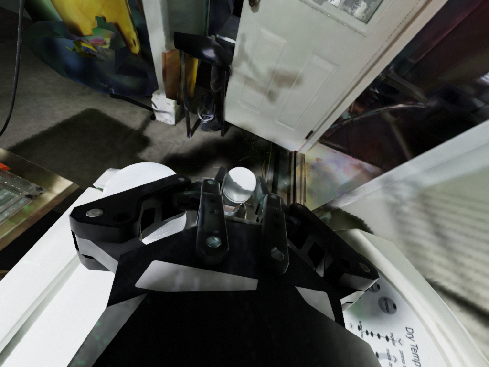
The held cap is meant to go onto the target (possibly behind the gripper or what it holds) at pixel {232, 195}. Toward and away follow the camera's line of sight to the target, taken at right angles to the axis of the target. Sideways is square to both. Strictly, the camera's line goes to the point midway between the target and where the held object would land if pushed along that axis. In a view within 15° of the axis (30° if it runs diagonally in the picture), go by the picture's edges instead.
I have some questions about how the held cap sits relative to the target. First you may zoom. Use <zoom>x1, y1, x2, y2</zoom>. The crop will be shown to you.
<zoom>190, 140, 290, 240</zoom>
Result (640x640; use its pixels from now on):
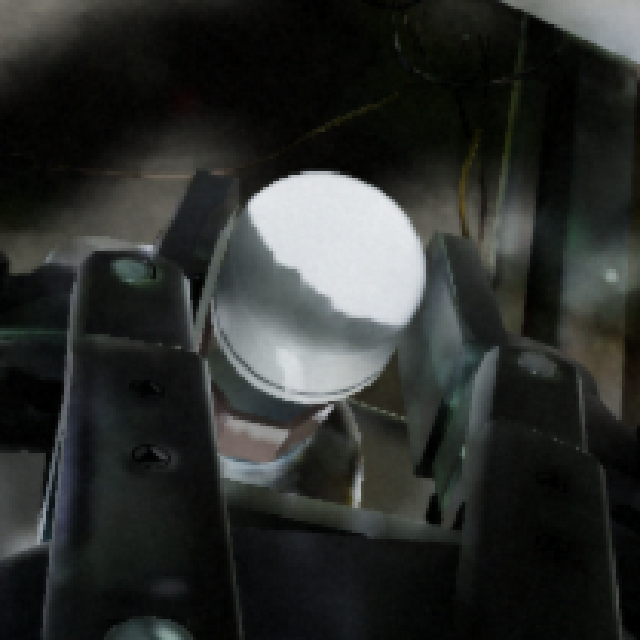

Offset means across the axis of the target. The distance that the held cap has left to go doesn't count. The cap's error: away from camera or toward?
Away from the camera.

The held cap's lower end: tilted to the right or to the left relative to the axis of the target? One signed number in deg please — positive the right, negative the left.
+0.8

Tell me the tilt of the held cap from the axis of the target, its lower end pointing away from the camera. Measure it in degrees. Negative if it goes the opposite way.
+4.8

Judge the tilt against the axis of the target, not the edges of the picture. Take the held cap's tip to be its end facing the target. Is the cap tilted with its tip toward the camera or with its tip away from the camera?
It's tilted 4.8° with its tip away from the camera.

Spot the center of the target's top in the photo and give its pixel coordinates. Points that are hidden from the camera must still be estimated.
(272, 356)

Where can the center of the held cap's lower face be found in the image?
(306, 312)

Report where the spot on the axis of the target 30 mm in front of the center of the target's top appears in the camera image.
(317, 267)

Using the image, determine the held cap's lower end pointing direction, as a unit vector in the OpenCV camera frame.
[-0.23, 0.42, 0.88]

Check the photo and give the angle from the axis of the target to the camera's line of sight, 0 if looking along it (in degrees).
27.3 deg

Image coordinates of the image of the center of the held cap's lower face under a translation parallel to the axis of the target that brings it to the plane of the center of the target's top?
(297, 329)
